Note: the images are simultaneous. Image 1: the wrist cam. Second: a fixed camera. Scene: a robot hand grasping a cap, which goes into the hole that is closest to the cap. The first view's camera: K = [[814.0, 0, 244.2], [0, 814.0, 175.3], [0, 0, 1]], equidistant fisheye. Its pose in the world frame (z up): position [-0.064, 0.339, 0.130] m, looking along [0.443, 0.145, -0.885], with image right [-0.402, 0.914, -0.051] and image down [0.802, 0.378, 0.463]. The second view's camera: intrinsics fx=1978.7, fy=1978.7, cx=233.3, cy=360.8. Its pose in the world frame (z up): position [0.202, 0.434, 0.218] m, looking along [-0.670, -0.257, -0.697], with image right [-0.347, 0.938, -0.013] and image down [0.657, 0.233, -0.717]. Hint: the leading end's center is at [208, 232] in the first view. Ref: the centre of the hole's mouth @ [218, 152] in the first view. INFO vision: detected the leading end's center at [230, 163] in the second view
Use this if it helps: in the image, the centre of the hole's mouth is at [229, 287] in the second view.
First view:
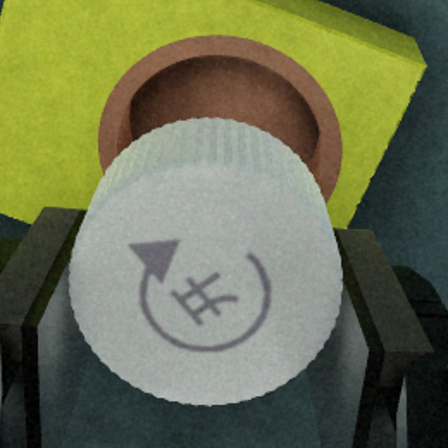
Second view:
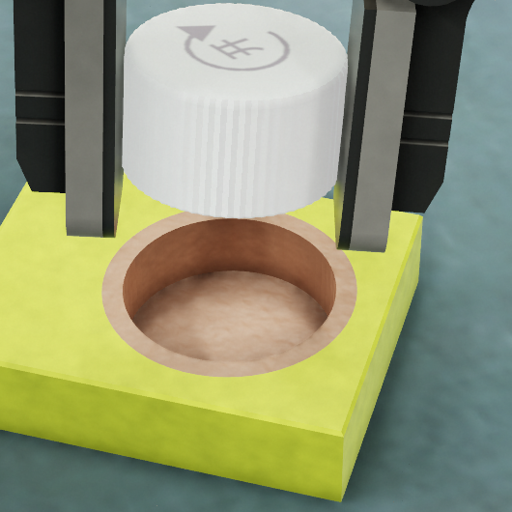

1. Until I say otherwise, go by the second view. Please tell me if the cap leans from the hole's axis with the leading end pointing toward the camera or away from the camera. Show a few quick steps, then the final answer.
Leading end at [230, 163]
10 mm back along its center line: [234, 101]
If it were straight, that would be at [229, 107]
The difference has a component of 6.9 px away from the camera
At about 4.27 px/mm, that's 6.9 / 4.27 = 1.6 mm
Its back end leans asin(1.6 / 10) = 9° that way, so its leading end points toward the camera
=> Toward
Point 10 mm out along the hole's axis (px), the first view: [213, 182]
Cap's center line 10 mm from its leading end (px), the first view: [206, 264]
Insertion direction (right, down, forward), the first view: [0.05, -0.46, 0.88]
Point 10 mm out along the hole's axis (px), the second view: [228, 237]
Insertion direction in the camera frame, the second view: [0.01, 0.72, 0.70]
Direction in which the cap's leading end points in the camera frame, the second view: [-0.05, 0.82, 0.57]
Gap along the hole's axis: 24.1 mm
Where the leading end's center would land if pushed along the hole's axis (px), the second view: [232, 287]
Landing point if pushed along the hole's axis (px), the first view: [222, 153]

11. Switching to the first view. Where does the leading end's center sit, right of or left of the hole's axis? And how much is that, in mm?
0.5 mm right

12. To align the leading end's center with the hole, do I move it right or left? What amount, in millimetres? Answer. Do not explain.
0.5 mm left
